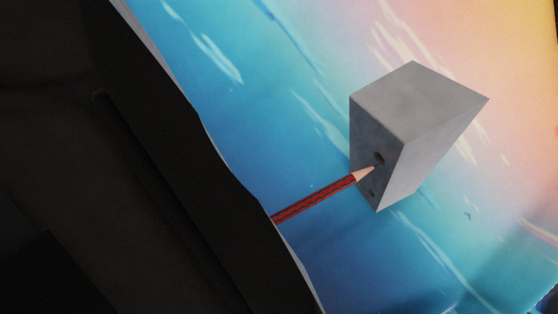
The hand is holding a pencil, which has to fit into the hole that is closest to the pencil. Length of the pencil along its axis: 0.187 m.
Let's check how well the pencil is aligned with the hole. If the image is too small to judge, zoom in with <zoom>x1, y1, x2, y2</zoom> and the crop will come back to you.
<zoom>310, 120, 410, 220</zoom>
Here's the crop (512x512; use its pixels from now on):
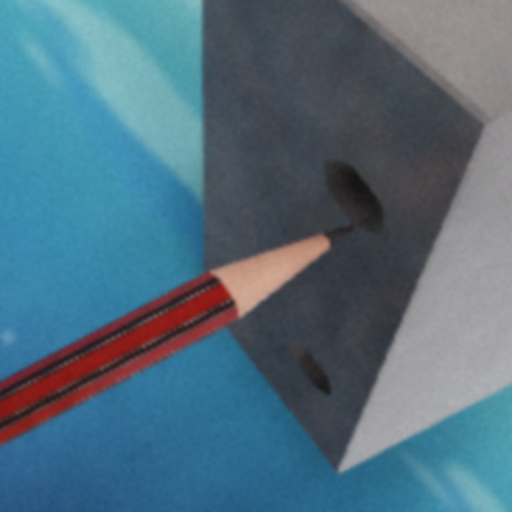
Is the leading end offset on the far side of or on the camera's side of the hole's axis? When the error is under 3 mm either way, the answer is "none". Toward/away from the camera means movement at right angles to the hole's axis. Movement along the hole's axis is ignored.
none
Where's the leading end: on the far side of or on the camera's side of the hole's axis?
far side
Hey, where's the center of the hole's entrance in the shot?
[353, 196]
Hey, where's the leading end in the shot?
[354, 225]
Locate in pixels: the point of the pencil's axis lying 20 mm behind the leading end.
[215, 299]
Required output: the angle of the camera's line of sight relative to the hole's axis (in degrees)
67
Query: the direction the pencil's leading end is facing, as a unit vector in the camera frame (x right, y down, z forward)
[0.88, -0.48, -0.03]
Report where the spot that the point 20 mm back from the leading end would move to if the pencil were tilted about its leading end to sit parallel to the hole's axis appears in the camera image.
[215, 299]
